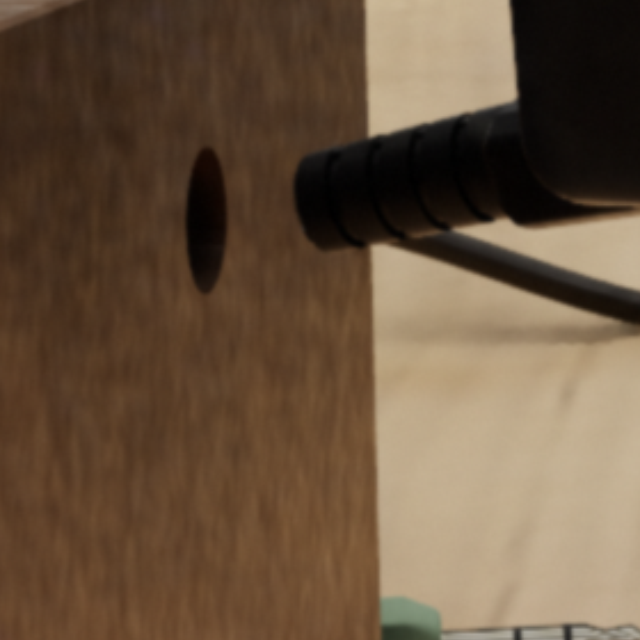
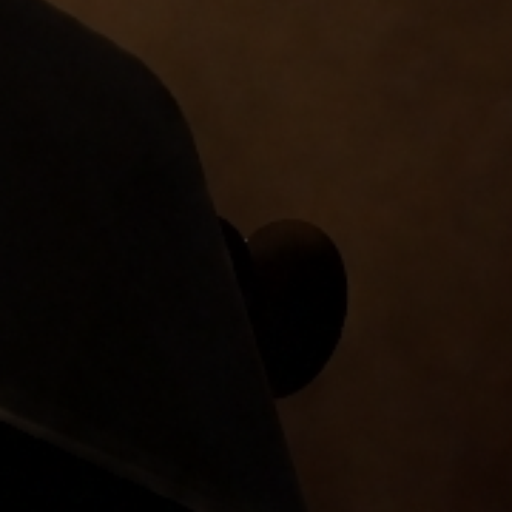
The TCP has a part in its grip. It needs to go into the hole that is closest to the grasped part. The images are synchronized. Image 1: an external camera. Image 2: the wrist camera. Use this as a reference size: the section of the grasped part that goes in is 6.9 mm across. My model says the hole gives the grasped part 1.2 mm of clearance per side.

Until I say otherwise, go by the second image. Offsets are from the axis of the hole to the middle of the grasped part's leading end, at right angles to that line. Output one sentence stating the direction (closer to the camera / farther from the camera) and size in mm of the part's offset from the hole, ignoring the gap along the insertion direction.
The part is 2.6 mm closer to the camera.
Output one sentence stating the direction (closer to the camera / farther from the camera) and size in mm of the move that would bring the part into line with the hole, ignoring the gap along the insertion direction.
Move it 2.6 mm farther from the camera.
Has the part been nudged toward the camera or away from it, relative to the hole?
Toward it
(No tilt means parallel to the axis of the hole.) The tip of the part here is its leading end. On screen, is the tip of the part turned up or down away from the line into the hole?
up
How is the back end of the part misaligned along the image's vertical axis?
Tilted down
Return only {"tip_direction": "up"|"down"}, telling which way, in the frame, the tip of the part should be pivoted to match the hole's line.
{"tip_direction": "down"}
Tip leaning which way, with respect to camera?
Away from the camera.
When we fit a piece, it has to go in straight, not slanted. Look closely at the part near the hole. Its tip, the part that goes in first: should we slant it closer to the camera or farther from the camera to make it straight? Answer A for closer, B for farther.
A
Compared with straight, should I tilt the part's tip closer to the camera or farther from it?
Closer to the camera.
